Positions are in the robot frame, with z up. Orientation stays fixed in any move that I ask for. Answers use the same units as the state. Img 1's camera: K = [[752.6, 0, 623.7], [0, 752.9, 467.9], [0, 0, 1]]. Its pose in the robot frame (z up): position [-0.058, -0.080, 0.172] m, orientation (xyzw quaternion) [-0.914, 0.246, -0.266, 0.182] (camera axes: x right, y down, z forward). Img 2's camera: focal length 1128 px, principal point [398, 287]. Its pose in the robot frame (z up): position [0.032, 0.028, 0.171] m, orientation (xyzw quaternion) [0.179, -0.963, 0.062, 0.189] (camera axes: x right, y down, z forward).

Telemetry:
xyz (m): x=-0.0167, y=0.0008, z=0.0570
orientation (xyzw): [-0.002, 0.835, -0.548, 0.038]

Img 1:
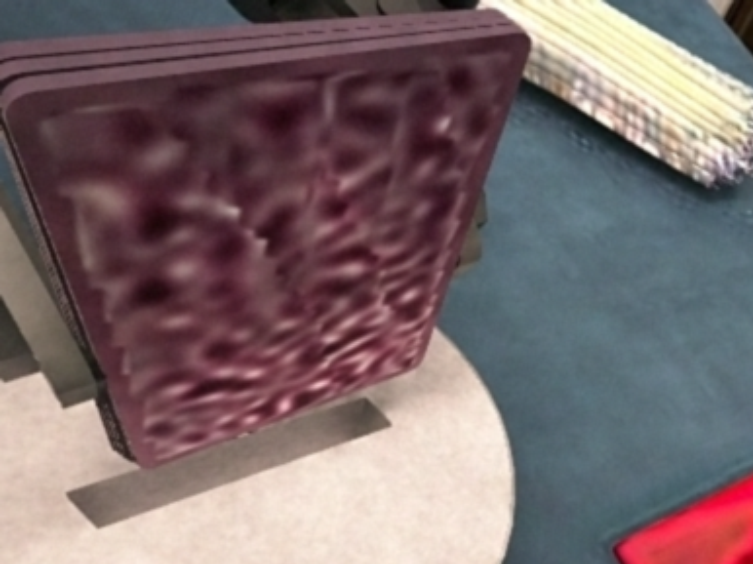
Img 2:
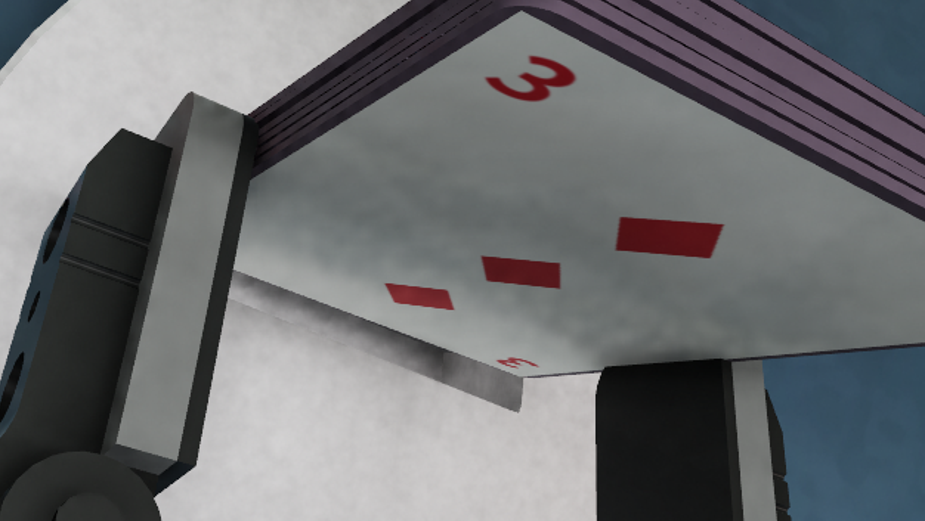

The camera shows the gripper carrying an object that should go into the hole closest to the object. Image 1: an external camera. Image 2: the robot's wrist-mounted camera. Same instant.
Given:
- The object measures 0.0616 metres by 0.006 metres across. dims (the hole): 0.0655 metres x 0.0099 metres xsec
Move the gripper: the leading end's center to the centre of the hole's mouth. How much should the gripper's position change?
x=-0.0069, y=0.0000, z=-0.0158
